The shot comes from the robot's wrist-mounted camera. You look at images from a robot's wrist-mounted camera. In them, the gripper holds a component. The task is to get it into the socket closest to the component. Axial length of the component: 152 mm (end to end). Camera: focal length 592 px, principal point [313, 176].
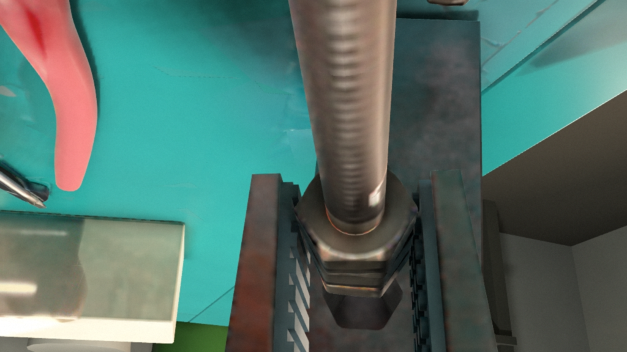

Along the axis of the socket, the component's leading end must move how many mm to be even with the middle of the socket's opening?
Can't tell exactly from nearly end-on: roughly 34 to 50 mm. A side view would help.
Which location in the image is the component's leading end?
[358, 253]
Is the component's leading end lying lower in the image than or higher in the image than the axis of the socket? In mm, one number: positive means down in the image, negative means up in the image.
3.4
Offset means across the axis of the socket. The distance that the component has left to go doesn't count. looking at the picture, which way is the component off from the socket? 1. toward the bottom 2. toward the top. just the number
1
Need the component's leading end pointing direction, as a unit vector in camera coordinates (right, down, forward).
[0.09, 0.42, 0.90]
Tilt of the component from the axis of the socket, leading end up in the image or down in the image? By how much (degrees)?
Up, 1 deg
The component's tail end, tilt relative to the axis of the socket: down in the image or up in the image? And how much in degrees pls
Down, 1 deg
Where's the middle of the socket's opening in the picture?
[361, 292]
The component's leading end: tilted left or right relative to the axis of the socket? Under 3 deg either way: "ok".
ok
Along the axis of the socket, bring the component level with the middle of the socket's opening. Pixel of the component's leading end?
[359, 305]
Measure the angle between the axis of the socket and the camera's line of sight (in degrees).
15 deg
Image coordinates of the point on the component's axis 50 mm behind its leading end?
[349, 116]
